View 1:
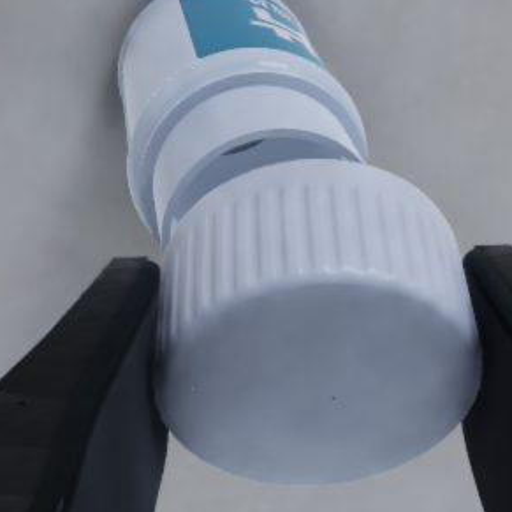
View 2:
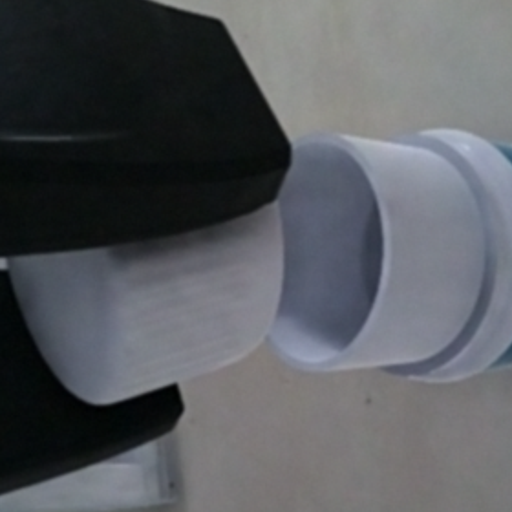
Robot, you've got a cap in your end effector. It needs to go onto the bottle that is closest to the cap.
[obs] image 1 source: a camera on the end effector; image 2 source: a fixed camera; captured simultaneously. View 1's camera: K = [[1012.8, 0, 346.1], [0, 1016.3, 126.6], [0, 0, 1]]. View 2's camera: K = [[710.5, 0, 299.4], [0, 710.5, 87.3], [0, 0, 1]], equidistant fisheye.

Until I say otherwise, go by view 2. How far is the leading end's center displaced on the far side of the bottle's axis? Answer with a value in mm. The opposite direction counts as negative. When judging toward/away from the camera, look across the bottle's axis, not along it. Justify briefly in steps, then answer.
View 2: leading end at (187, 214), bottle at (307, 251)
View 1: leading end at (310, 272), bottle at (275, 233)
Let g be the gap along the axis, d the offset away from view 2's camera, and s the offset downward in view 2
s ≈ -3.5 mm
In view 2 it looks 14.1 mm out along the axis: 0.8 g + 0.6 d + 0.01 s = 14.1
In view 1 it looks 6.0 mm out along the axis: 0.5 g - 0.74 d + 0.44 s = 6.0
Solving: g = 16.8 mm, d = 1.2 mm
So: 1.2

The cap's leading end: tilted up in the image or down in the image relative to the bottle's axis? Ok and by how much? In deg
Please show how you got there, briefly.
Leading end at (187, 214)
10 mm back along its center line: (110, 230)
If it were straight, that would be at (107, 205)
The difference has a component of 24.4 px down in the image
At about 9.08 px/mm, that's 24.4 / 9.08 = 2.7 mm
Its back end leans asin(2.7 / 10) = 16° that way, so its leading end points up in the image
So: up, 16°

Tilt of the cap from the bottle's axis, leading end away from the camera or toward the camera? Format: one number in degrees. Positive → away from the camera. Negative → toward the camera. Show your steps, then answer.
If it were straight, the cap would be seen about 63° from end-on
It's seen about 60° from end-on
Its back end leans 63 - 60 = 3° toward the camera, so its leading end points away from the camera
So: 3
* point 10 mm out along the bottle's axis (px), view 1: (288, 270)
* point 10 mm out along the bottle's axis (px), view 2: (240, 247)
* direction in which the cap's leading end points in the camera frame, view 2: [0.75, -0.09, 0.65]
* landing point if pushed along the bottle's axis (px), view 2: (303, 224)
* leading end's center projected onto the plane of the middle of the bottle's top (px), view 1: (285, 209)

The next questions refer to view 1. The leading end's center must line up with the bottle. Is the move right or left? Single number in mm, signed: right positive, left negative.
-2.4

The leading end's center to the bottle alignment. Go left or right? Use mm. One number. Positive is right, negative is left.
-2.4
